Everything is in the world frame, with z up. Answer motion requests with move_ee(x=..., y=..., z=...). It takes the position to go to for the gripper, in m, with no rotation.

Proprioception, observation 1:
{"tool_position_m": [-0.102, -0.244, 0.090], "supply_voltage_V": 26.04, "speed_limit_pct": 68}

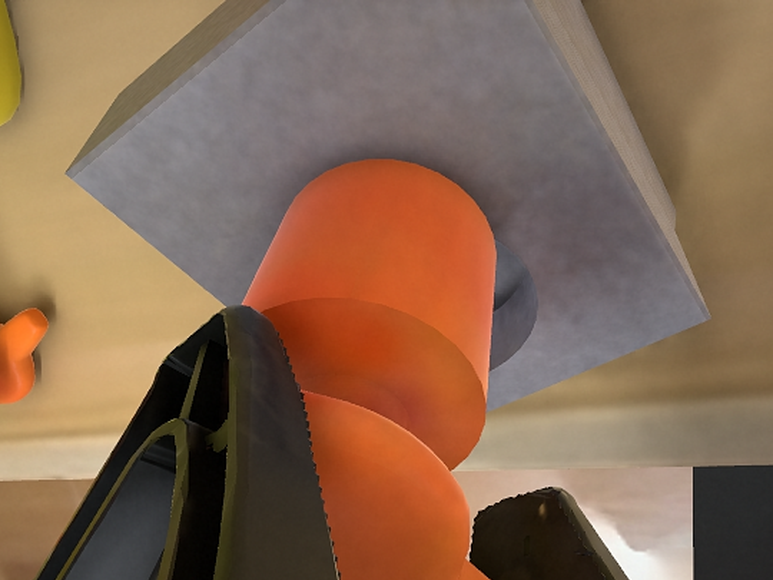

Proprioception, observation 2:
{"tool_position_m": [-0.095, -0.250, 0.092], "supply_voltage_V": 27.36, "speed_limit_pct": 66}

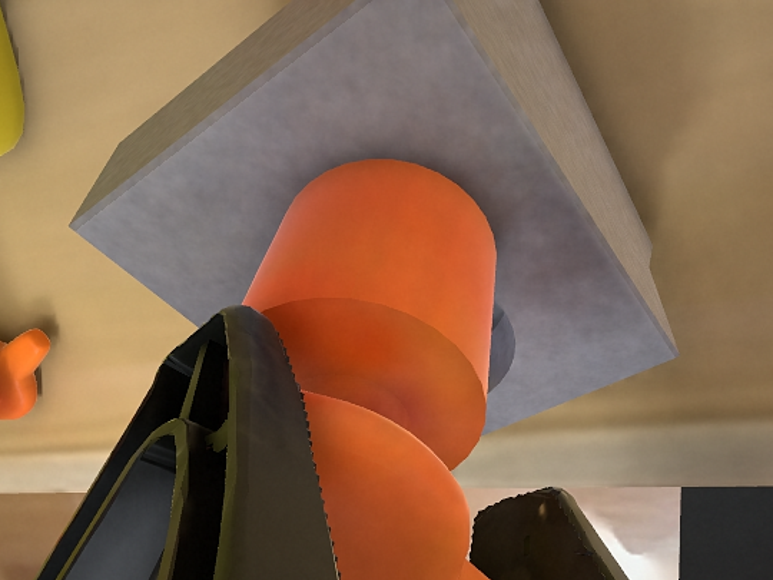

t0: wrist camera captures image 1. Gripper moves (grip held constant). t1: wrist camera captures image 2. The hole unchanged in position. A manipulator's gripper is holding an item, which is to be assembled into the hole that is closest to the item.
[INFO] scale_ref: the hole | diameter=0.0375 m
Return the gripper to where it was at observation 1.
move_ee(x=-0.102, y=-0.244, z=0.090)
